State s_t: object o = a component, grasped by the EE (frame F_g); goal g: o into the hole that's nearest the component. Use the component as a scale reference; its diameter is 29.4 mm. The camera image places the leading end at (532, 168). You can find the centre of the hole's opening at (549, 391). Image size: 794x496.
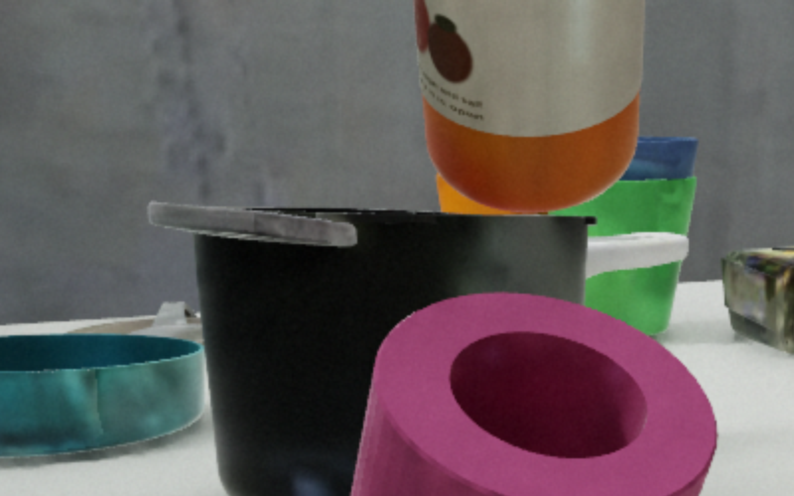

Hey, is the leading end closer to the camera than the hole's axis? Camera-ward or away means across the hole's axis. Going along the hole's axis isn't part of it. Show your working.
Leading end at (532, 168), hole at (549, 391)
Gap along the axis ≈ 34.3 mm
Pushed straight in, it lands at (485, 363)
Its miss has a component of 11.6 px farther from the camera
Scale that way ≈ 3.83 px/mm
Offset = 11.6 / 3.83 = 3.0 mm
Final answer: No
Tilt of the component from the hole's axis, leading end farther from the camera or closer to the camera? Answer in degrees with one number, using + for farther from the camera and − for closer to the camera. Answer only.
8
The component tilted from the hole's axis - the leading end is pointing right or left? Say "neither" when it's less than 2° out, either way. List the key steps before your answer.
Leading end at (532, 168)
20 mm back along its center line: (529, 39)
If it were straight, that would be at (565, 35)
The difference has a component of 32.5 px left
At about 7.68 px/mm, that's 32.5 / 7.68 = 4.2 mm
Its rear end leans asin(4.2 / 20) = 12° that way, so its leading end points right
Final answer: Right
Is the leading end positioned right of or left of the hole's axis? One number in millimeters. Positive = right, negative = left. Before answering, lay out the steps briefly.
Leading end at (532, 168), hole at (549, 391)
Gap along the axis ≈ 34.3 mm
Pushed straight in, it lands at (485, 363)
Its miss has a component of 68.9 px left
Scale that way ≈ 6.55 px/mm
Offset = 68.9 / 6.55 = 10.5 mm
Final answer: -10.5
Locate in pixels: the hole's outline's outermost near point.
(535, 453)
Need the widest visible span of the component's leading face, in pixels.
178
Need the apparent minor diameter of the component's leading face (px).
101
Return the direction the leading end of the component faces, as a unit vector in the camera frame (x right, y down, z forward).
[0.01, 0.73, 0.69]
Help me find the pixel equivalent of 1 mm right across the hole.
6.6
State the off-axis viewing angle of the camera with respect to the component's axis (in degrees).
56
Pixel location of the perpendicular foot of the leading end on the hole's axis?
(603, 198)
